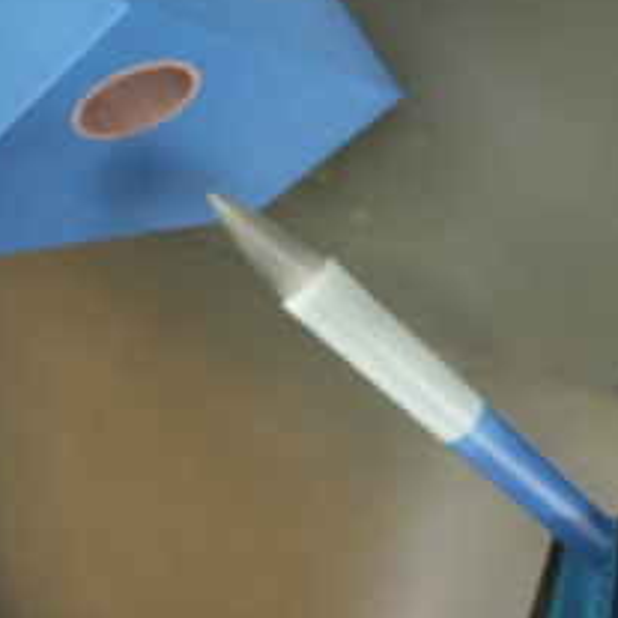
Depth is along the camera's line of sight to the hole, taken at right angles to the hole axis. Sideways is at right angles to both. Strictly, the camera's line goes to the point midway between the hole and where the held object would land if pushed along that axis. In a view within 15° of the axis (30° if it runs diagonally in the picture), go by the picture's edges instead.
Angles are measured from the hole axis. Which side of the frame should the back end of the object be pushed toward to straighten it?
Left

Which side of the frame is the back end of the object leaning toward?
Right

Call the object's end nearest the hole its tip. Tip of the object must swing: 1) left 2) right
2

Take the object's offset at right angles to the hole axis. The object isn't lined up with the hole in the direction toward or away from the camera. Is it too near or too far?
Too near

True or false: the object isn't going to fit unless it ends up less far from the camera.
False

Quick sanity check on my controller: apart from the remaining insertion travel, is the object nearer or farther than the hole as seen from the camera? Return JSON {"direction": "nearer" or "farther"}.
{"direction": "nearer"}

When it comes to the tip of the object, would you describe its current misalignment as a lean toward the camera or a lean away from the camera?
Toward
